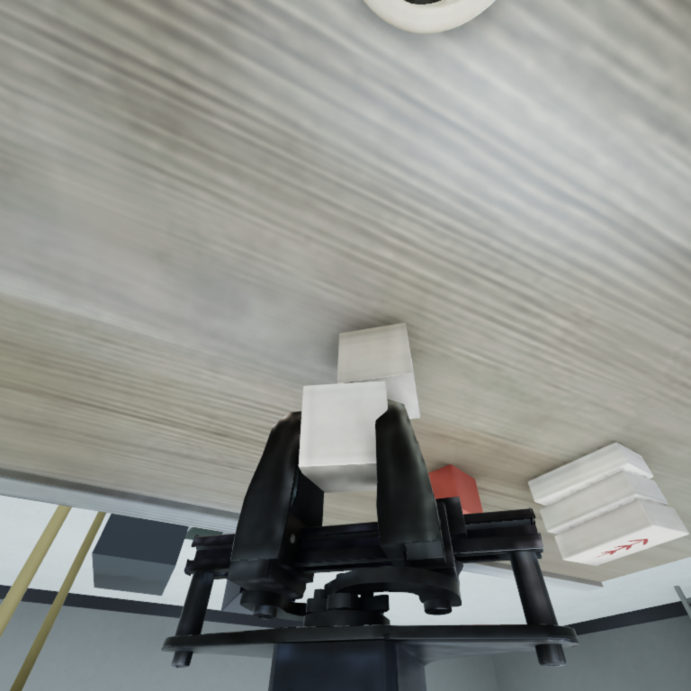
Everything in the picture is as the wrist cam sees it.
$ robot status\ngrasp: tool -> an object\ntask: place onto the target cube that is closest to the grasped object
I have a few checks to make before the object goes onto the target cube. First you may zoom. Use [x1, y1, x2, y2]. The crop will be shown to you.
[260, 260, 520, 520]
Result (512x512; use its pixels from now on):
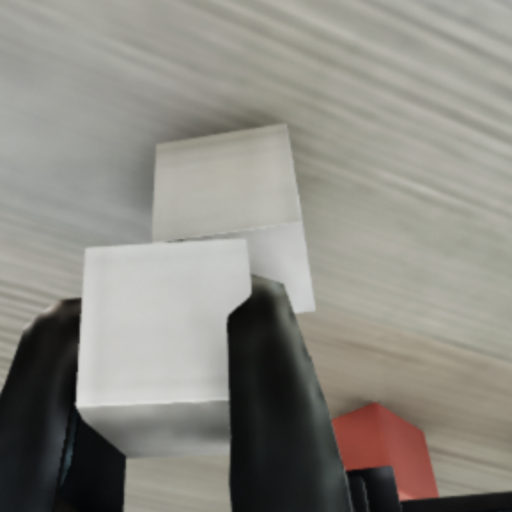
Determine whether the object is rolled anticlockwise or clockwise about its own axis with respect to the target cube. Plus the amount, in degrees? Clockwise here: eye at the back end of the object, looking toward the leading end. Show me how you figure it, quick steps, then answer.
Across its leading end, its midline runs from (97, 284) to (246, 276)
Matched to the target cube, that would run from (100, 289) to (246, 271)
So it's rolled about 8° clockwise
Final answer: 8 degrees clockwise
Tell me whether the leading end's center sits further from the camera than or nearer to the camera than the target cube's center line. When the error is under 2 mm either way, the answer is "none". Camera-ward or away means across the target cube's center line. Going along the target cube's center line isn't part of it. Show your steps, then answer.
Leading end at (171, 280), target cube at (237, 279)
Gap along the axis ≈ 4.5 mm
Pushed straight on, it lands at (172, 261)
Its miss has a component of 18.2 px nearer to the camera
Scale that way ≈ 3.16 px/mm
Offset = 18.2 / 3.16 = 5.8 mm
Final answer: nearer
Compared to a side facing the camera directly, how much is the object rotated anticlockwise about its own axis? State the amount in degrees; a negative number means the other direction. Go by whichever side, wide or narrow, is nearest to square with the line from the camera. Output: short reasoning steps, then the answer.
Across its leading end, its midline runs from (97, 284) to (246, 276)
Square to the camera, that would run from (97, 282) to (246, 279)
So it's rolled about 4° anticlockwise
Final answer: +4
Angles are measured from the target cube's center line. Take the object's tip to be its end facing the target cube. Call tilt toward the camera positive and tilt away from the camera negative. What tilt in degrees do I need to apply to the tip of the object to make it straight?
-9°
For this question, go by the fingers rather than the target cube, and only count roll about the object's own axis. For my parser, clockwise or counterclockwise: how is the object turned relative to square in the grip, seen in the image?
clockwise
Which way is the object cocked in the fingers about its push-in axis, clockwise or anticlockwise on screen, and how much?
clockwise, 12°
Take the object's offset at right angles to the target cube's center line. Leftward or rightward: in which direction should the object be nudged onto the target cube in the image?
Rightward
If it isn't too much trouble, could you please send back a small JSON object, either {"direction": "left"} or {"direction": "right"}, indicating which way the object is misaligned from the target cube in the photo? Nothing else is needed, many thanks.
{"direction": "left"}
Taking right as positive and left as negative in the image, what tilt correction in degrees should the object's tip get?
2°
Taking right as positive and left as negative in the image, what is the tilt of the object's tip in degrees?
-2°
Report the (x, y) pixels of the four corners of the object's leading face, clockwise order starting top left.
(84, 246), (246, 236), (246, 310), (109, 317)
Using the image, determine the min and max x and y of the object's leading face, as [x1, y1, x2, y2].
[84, 236, 246, 317]
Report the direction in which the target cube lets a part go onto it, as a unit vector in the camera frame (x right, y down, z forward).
[0.02, -0.69, 0.72]
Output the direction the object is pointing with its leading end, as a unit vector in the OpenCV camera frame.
[-0.02, -0.80, 0.60]
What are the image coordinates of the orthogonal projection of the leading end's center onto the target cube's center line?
(238, 298)
